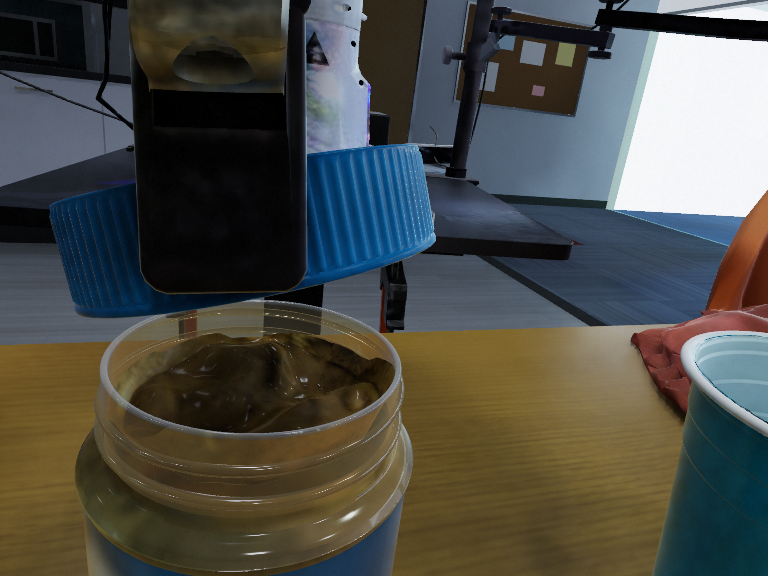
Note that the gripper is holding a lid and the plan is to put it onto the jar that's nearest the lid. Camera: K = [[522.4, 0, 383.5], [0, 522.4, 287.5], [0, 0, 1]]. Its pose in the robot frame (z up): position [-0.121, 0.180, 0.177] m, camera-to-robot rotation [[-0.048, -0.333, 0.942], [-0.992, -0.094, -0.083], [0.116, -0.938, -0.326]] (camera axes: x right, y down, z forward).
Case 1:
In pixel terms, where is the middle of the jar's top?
[260, 350]

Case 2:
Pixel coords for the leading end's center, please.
[267, 267]

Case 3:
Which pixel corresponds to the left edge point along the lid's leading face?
[86, 303]

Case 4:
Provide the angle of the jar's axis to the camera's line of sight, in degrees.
63

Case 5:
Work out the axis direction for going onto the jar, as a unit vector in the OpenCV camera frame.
[-0.12, 0.94, 0.33]

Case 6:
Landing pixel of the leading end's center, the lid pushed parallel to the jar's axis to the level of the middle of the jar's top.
[263, 349]

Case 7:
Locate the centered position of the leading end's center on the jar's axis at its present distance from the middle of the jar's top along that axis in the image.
[264, 268]

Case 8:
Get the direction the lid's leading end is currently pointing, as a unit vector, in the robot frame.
[-0.15, -0.28, -0.95]

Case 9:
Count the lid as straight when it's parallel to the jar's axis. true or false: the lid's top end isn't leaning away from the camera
false

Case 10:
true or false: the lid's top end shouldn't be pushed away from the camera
true

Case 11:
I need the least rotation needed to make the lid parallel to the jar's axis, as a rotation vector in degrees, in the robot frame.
[16, -9, 0]

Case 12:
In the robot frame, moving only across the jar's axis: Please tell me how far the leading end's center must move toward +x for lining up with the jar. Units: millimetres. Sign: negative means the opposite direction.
-1

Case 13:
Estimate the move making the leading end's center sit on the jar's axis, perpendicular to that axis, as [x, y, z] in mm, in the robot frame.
[-0.6, 0.5, 0.0]

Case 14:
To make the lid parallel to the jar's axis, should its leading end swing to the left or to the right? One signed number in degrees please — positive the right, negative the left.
-15

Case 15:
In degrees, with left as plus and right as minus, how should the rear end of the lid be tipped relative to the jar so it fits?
-15°
